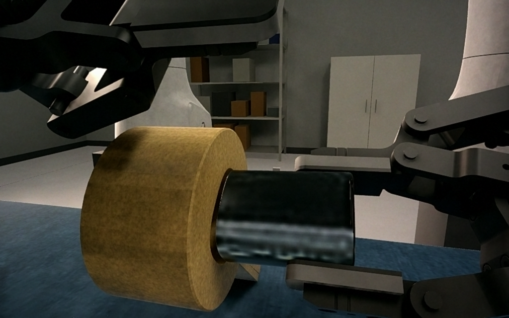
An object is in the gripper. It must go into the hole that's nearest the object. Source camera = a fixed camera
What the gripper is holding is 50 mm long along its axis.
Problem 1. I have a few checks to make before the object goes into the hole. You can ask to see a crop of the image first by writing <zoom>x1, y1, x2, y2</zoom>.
<zoom>160, 88, 390, 318</zoom>
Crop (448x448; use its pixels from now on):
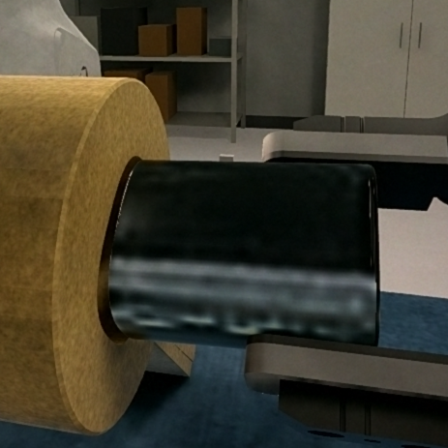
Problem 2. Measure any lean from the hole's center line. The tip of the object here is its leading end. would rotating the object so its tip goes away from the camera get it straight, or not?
no
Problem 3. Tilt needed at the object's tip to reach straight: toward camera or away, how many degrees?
Toward, 2°
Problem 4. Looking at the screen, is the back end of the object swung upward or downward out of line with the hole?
upward
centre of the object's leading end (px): (139, 247)
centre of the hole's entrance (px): (130, 248)
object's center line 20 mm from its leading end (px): (228, 252)
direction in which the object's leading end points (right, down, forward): [-0.97, -0.01, 0.26]
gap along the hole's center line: 1.9 mm
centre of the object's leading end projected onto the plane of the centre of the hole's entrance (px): (131, 246)
